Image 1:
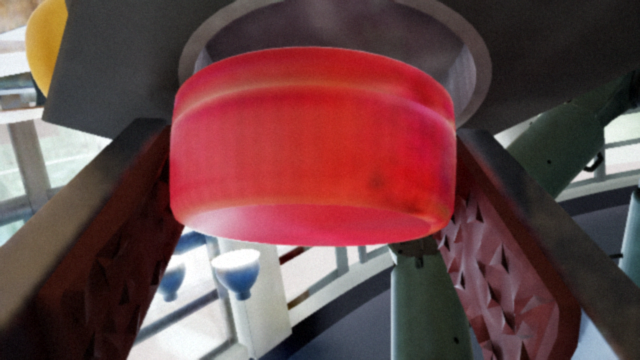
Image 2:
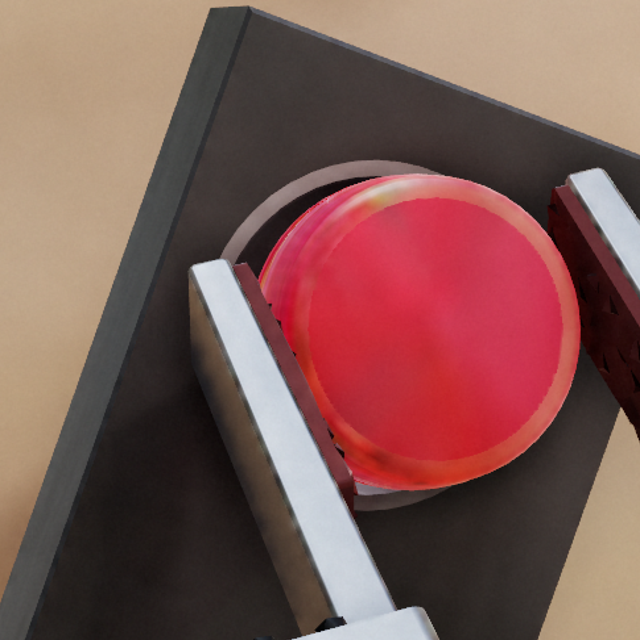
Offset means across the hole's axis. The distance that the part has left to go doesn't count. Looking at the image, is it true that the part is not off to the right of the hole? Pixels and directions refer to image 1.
Yes
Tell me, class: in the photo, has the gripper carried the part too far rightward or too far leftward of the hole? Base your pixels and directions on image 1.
It has carried it too far leftward.
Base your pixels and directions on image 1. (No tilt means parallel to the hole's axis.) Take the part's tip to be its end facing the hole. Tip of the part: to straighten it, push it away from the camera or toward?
Away
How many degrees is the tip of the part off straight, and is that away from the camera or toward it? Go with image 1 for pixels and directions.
8°, toward the camera
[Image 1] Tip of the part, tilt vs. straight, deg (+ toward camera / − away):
8°
